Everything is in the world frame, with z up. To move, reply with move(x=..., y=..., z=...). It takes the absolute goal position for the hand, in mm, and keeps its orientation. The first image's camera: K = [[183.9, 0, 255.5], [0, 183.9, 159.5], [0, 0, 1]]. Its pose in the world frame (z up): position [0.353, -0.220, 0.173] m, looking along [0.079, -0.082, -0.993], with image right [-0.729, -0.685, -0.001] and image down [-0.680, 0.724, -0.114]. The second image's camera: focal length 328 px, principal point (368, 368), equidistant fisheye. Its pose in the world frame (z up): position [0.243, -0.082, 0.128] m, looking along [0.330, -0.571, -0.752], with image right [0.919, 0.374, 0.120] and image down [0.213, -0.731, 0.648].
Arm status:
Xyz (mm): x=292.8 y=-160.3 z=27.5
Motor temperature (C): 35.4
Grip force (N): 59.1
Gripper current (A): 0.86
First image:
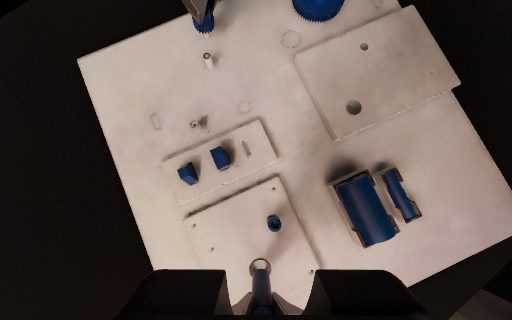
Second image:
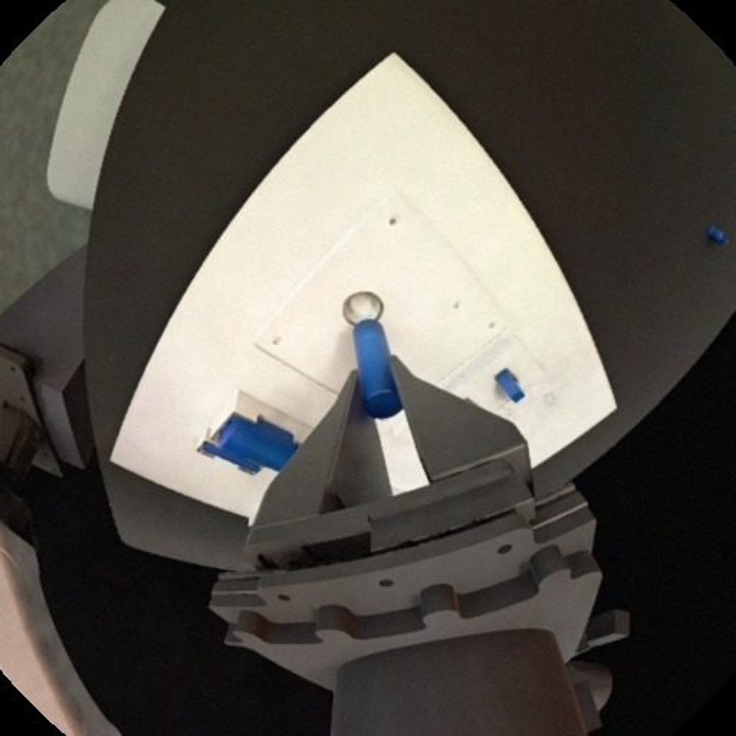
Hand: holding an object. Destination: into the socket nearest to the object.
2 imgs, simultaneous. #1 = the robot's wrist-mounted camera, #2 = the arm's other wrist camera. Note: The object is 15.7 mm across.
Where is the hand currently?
x=292.8 y=-160.3 z=27.5
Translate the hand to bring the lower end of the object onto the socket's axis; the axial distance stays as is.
move(x=291.5, y=-158.9, z=27.5)
